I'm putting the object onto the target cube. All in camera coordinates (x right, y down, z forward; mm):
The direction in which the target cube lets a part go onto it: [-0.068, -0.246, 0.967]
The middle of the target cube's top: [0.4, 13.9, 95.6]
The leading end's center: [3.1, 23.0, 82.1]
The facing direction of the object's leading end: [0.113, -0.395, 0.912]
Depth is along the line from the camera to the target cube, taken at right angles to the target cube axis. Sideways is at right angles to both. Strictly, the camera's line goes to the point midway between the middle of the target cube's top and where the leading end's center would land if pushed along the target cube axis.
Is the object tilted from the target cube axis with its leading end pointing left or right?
Right
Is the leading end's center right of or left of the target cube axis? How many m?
Right, 0.0007 m
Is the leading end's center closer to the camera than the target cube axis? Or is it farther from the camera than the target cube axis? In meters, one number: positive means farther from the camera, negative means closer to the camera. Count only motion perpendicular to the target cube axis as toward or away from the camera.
0.0058
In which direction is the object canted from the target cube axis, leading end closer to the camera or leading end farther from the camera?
Closer
